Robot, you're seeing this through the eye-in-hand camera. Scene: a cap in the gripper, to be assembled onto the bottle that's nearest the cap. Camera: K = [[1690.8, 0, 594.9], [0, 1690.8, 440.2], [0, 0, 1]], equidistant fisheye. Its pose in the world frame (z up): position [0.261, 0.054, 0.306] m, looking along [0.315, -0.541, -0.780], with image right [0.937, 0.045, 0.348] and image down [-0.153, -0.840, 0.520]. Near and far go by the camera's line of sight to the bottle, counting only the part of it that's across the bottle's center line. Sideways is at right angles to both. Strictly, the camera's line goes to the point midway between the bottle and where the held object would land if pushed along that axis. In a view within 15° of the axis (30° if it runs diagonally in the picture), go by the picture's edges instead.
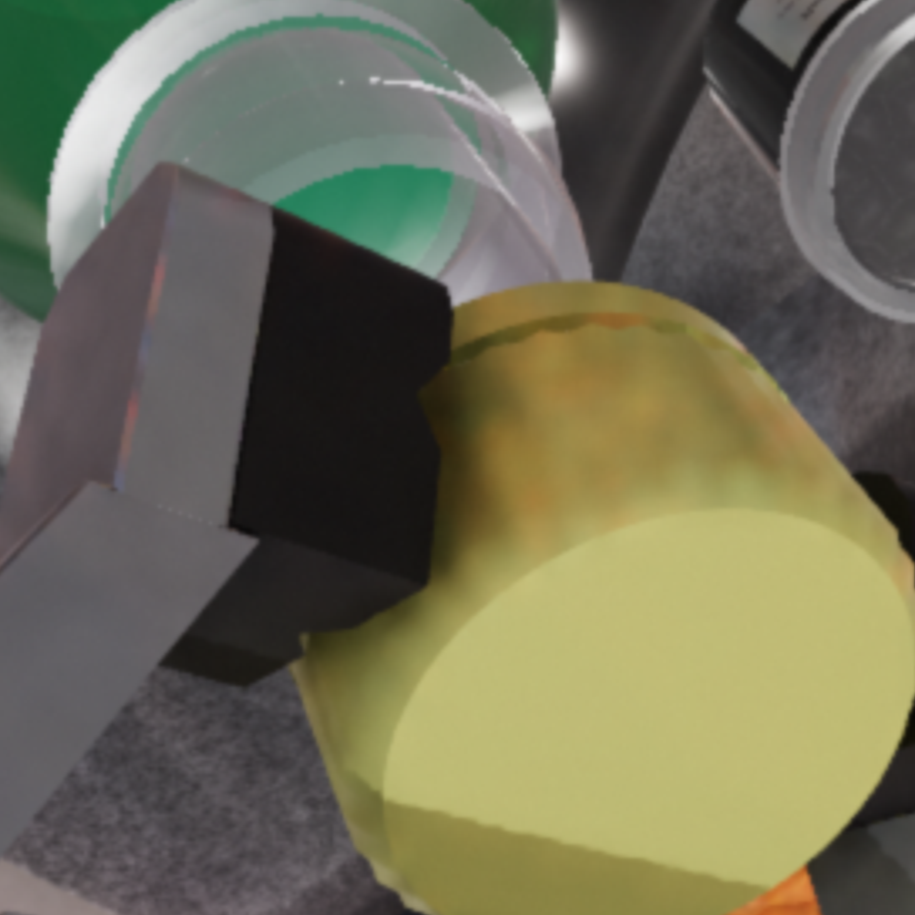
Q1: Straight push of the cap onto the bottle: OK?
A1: No. Tilt the cap's back end 2 degrees farther from the camera, pivoting on its leading end. Move the cap 2.9 mm left and 12.6 mm closer to the camera. Then slide it straight on.

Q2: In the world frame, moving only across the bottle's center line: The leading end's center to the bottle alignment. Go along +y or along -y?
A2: +y

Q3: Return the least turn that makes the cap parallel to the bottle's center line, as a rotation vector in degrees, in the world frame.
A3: [2, 1, 0]

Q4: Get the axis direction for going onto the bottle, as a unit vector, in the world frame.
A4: [0.00, 0.00, -1.00]

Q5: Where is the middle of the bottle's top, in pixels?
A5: (377, 350)

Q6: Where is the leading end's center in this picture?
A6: (537, 533)

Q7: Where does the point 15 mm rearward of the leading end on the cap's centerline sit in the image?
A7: (630, 697)

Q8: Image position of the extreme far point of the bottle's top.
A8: (468, 513)

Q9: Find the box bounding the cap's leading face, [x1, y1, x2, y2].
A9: [264, 282, 789, 749]

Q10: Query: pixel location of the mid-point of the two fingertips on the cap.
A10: (603, 397)

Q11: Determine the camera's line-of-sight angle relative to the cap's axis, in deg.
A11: 38 degrees

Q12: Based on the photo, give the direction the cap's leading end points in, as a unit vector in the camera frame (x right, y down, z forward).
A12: [-0.33, -0.49, 0.81]

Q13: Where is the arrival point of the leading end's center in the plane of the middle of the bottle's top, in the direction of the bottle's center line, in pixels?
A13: (510, 486)

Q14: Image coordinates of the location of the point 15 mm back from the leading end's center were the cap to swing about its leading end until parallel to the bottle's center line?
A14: (635, 704)
